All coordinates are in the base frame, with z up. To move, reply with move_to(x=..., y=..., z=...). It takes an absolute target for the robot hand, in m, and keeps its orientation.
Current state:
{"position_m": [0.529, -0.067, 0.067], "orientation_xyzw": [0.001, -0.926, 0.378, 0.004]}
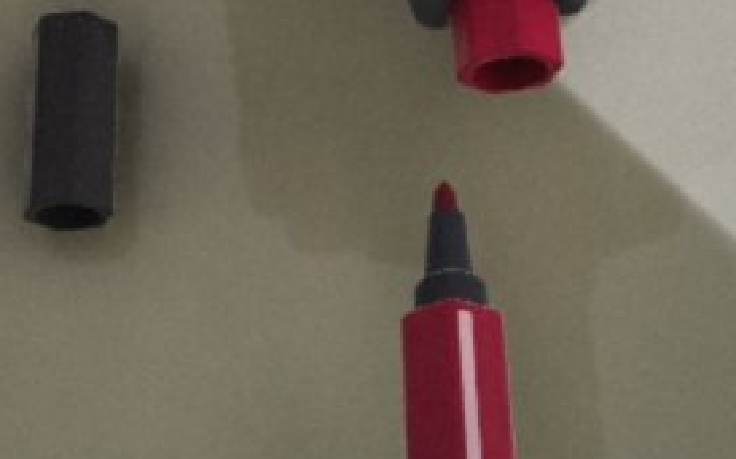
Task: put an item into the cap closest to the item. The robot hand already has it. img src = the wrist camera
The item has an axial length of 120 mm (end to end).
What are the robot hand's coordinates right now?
[0.529, -0.067, 0.067]
